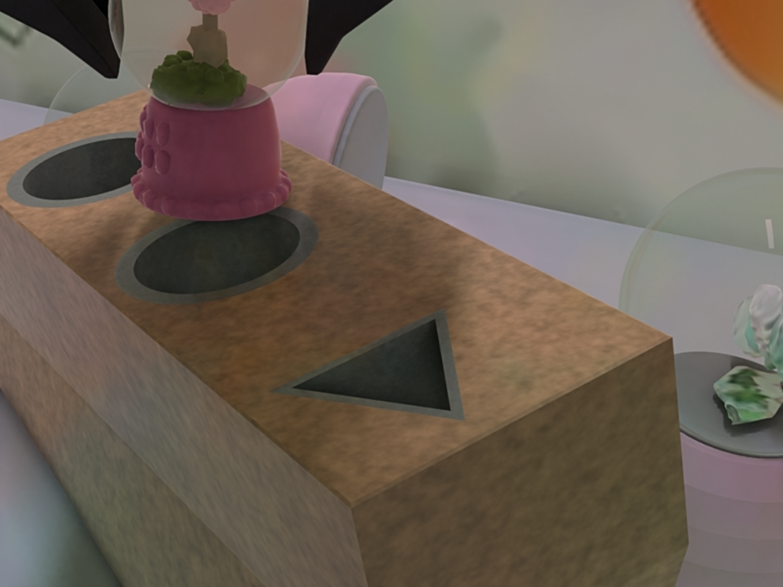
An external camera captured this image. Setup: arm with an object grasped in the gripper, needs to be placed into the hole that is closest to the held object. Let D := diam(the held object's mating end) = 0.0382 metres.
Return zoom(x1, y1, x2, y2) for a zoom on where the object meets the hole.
zoom(60, 0, 450, 390)
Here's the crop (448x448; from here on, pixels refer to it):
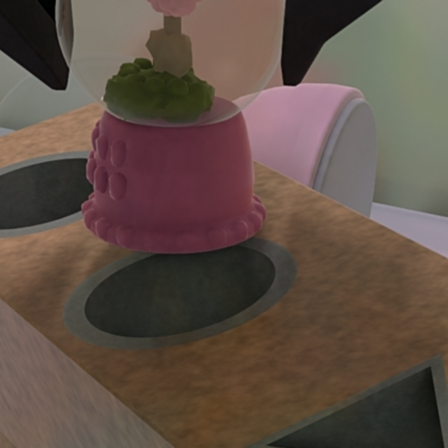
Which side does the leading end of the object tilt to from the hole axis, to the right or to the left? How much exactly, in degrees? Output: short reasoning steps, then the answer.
Leading end at (174, 223)
30 mm back along its center line: (173, 81)
If it were straight, that would be at (140, 87)
The difference has a component of 32.9 px to the right
At about 5.06 px/mm, that's 32.9 / 5.06 = 6.5 mm
Its rear end leans asin(6.5 / 30) = 13° that way, so its leading end points to the left
Answer: 13° left
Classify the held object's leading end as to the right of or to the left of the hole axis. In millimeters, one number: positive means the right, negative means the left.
2.0
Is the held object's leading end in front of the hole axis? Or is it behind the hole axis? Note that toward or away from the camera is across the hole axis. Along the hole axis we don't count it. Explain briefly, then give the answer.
Leading end at (174, 223), hole at (180, 288)
Gap along the axis ≈ 7.1 mm
Pushed straight in, it lands at (181, 253)
Its miss has a component of 33.5 px away from the viewer
Scale that way ≈ 2.06 px/mm
Offset = 33.5 / 2.06 = 16.3 mm
Answer: Behind
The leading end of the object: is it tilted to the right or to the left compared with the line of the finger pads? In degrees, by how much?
1° right
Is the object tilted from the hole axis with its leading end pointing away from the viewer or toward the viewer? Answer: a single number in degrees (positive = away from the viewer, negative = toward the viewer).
-3
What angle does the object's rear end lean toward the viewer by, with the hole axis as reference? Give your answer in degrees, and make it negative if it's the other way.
-3
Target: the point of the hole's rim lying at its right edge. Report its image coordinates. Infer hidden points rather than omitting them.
(274, 265)
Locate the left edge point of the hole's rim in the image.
(84, 311)
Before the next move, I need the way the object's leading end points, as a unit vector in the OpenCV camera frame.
[-0.04, 0.91, 0.41]
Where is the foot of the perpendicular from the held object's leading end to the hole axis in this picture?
(172, 257)
